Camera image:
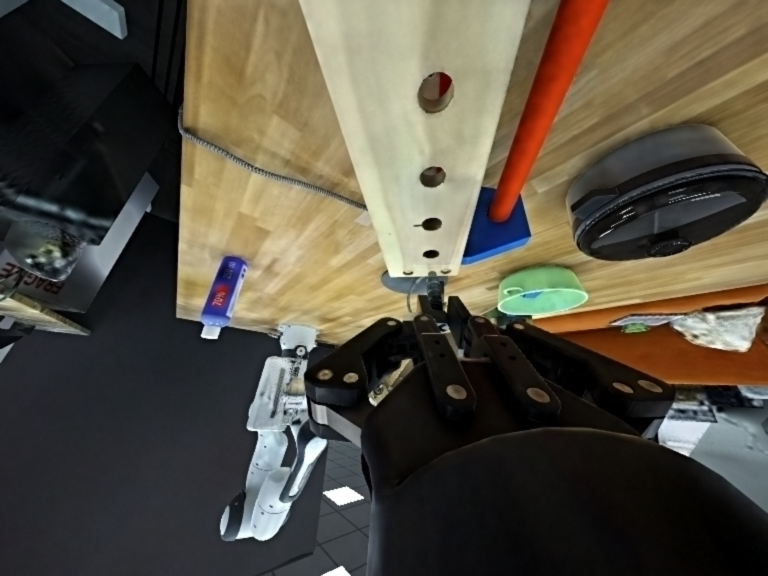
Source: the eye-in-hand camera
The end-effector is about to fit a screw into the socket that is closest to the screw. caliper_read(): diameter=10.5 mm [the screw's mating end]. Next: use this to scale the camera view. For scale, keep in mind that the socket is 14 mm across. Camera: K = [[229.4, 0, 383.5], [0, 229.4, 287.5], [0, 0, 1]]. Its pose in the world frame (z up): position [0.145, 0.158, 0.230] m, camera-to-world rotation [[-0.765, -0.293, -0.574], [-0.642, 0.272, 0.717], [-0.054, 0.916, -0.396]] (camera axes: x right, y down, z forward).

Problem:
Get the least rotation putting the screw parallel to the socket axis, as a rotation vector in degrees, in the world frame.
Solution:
[-10, -8, 0]
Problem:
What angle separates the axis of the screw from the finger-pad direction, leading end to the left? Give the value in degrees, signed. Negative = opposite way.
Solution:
0
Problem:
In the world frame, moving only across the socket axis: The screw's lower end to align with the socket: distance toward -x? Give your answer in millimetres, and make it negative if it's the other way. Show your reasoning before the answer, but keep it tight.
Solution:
Move to the right ≈ -0.2 mm, along [-0.62, -0.78, 0.00]
Move away from the viewer ≈ -3.4 mm, along [-0.78, 0.62, 0.00]
x: -0.2 × -0.62 + -3.4 × -0.78 = 2.8 mm
=> -2.8
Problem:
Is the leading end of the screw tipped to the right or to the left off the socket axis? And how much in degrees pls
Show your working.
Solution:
Leading end at (432, 273)
30 mm back along its center line: (435, 303)
If it were straight, that would be at (433, 306)
The difference has a component of 2.0 px to the right
At about 1.29 px/mm, that's 2.0 / 1.29 = 1.6 mm
Its tail end leans asin(1.6 / 30) = 3° that way, so its leading end points to the left
=> Left, 3 deg
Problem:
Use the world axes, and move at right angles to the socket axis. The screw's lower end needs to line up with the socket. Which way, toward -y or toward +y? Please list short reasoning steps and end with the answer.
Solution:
Move to the right ≈ -0.2 mm, along [-0.62, -0.78, 0.00]
Move away from the viewer ≈ -3.4 mm, along [-0.78, 0.62, 0.00]
y: -0.2 × -0.78 + -3.4 × 0.62 = -2.0 mm
=> -y
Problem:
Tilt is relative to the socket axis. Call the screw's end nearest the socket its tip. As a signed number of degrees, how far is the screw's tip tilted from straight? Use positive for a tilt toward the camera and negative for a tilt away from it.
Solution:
-12°
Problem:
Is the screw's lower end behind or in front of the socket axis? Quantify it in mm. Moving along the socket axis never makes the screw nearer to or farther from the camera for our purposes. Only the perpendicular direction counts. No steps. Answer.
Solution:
Behind, 3.4 mm
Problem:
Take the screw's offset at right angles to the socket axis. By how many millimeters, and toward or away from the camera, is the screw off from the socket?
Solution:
3.4 mm away from the camera.
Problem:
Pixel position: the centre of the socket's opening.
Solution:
(431, 254)
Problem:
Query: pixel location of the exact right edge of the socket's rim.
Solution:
(439, 254)
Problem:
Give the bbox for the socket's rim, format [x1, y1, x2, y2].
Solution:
[423, 250, 439, 258]
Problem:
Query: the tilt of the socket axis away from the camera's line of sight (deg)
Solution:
58 deg
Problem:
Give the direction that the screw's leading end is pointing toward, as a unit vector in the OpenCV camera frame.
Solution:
[0.05, -0.81, 0.58]
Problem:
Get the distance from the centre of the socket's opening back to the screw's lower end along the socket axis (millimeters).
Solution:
16.8 mm
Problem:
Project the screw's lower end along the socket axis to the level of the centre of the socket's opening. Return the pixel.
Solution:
(431, 256)
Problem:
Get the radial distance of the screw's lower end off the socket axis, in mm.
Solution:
3.4 mm
